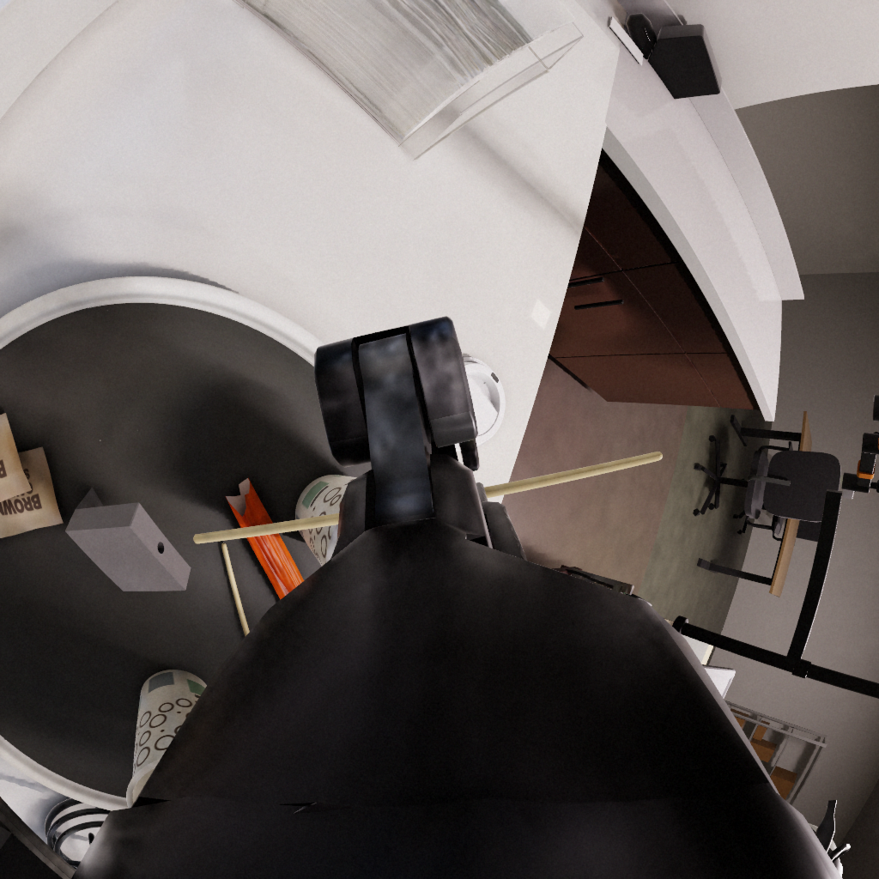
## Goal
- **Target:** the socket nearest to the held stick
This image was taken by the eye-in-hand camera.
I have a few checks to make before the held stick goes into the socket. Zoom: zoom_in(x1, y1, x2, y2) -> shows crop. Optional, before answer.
zoom_in(120, 490, 240, 610)
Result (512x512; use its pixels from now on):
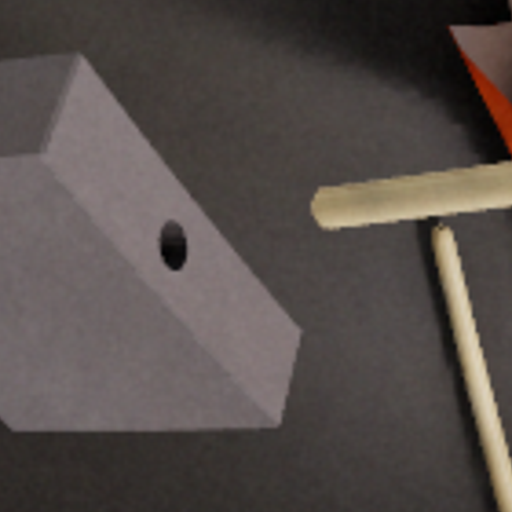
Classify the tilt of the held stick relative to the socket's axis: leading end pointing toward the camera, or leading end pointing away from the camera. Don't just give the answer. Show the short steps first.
If it were straight, the held stick would be seen about 60° from end-on
It's seen about 49° from end-on
Its rear end leans 60 - 49 = 11° toward the camera, so its leading end points away from the camera
Answer: away
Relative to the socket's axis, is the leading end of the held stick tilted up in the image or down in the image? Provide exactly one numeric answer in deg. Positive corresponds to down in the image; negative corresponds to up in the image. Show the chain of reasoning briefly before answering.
Leading end at (322, 208)
20 mm back along its center line: (451, 191)
If it were straight, that would be at (468, 196)
The difference has a component of 5.6 px up in the image
At about 8.89 px/mm, that's 5.6 / 8.89 = 0.6 mm
Its rear end leans asin(0.6 / 20) = 2° that way, so its leading end points down in the image
Answer: 2
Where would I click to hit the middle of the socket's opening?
(173, 245)
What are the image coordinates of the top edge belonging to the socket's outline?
(170, 219)
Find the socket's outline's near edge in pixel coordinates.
(159, 246)
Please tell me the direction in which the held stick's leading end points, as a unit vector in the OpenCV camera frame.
[-0.97, 0.20, 0.12]
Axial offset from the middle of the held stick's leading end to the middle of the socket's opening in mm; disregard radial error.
21.5 mm
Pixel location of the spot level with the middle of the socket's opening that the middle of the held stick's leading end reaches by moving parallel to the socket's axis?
(178, 219)
